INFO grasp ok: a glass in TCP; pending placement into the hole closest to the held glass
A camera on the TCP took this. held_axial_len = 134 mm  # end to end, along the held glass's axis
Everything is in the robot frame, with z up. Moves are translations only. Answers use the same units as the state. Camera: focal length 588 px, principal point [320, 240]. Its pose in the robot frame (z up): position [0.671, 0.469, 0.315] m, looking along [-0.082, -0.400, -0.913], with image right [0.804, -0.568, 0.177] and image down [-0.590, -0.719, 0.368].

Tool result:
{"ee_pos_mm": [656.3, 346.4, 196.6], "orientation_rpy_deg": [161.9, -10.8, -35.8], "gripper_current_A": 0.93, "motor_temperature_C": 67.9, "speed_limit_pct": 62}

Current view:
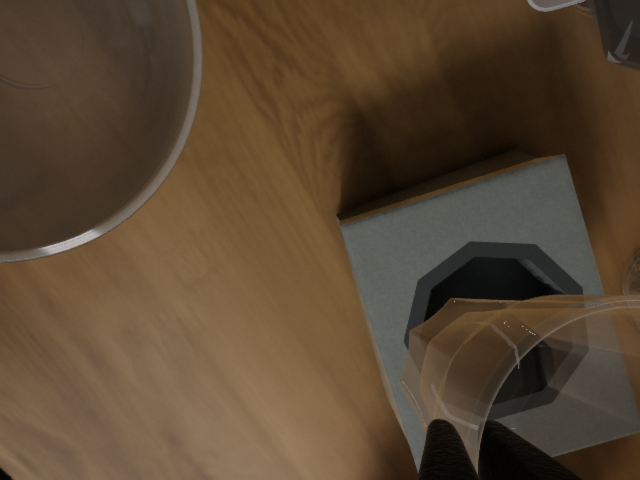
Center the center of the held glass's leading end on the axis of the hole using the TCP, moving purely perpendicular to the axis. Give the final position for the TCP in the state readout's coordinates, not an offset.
[677.6, 348.3, 195.9]
